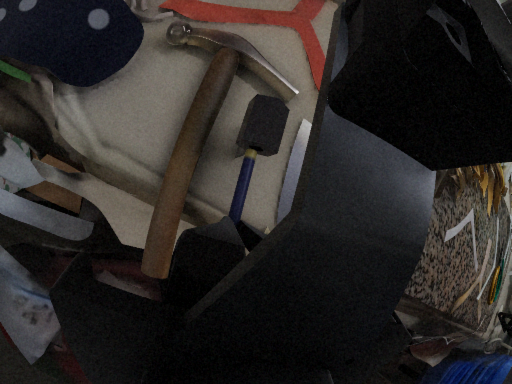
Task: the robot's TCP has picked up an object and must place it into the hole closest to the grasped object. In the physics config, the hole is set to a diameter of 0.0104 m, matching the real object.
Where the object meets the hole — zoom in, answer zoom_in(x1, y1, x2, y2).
zoom_in(210, 120, 310, 220)
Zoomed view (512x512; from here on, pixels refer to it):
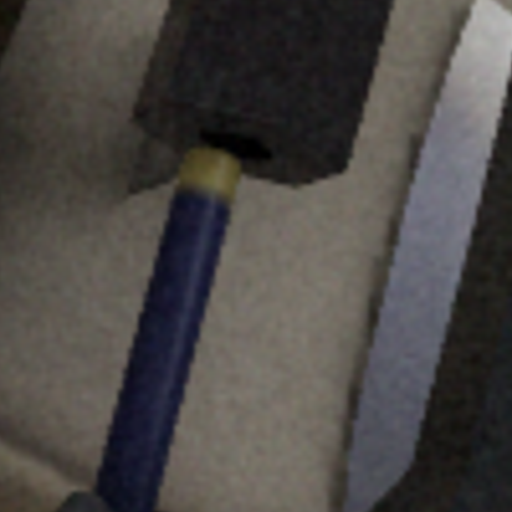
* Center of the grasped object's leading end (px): (214, 157)
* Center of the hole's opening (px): (235, 146)
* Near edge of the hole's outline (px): (239, 135)
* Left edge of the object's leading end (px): (185, 149)
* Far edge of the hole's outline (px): (232, 156)
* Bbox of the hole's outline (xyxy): [198, 130, 272, 161]
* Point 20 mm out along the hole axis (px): (193, 285)
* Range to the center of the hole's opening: 16.1 cm
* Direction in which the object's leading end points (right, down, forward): [0.23, -0.94, 0.25]
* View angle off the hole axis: 73°
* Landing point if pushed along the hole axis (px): (221, 135)
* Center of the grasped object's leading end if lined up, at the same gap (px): (229, 167)
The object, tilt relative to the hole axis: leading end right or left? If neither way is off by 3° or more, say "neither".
neither
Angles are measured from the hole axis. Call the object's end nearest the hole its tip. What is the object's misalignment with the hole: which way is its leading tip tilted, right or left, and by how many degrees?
Left, 2 degrees
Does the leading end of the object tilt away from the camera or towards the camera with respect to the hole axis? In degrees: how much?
8° away
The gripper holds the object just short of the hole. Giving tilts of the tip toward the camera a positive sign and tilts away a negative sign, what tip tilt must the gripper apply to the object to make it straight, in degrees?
+8°
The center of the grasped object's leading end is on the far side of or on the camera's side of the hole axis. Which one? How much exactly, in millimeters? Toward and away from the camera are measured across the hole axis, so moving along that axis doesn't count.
Can't tell exactly from this view: probably between 12 mm to the camera's side and 1 mm to the camera's side. I'd look again from closer, or from another side.
